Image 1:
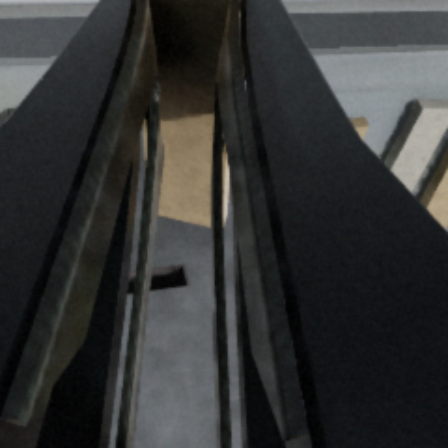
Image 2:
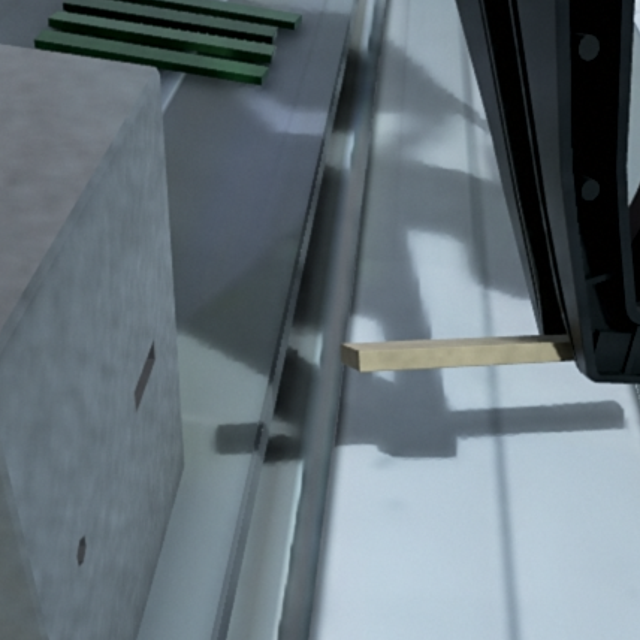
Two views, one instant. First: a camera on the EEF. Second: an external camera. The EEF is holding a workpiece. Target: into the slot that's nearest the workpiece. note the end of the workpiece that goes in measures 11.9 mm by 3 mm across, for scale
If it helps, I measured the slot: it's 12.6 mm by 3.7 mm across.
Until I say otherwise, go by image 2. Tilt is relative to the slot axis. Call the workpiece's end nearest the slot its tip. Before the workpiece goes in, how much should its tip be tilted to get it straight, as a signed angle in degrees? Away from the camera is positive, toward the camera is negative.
+10°

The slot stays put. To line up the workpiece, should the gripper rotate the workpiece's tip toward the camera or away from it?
Rotate the tip 10° away from the camera.

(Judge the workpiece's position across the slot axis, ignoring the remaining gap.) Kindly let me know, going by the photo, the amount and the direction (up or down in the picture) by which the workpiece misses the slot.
Up, 5.7 mm

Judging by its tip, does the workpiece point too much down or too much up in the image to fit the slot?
down

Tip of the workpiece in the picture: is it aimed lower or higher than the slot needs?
lower

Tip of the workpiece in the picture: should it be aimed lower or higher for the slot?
higher

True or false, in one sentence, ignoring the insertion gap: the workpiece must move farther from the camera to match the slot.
True, it must move farther from the camera.

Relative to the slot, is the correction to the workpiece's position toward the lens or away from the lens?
Away from the lens

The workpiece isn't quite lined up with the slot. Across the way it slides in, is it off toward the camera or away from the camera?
toward
